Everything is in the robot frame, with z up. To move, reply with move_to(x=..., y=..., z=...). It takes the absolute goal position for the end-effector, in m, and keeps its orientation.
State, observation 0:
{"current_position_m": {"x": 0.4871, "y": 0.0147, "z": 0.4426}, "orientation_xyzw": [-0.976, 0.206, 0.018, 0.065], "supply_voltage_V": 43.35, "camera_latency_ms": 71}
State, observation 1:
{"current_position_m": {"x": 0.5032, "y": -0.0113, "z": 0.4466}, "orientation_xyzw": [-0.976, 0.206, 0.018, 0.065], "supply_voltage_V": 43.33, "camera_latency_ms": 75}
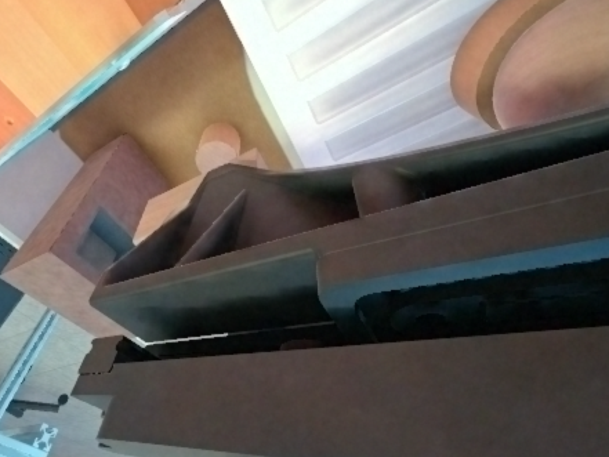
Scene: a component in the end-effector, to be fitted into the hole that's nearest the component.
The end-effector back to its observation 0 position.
move_to(x=0.4871, y=0.0147, z=0.4426)
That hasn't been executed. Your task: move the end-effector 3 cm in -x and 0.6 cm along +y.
move_to(x=0.4732, y=-0.0053, z=0.4466)
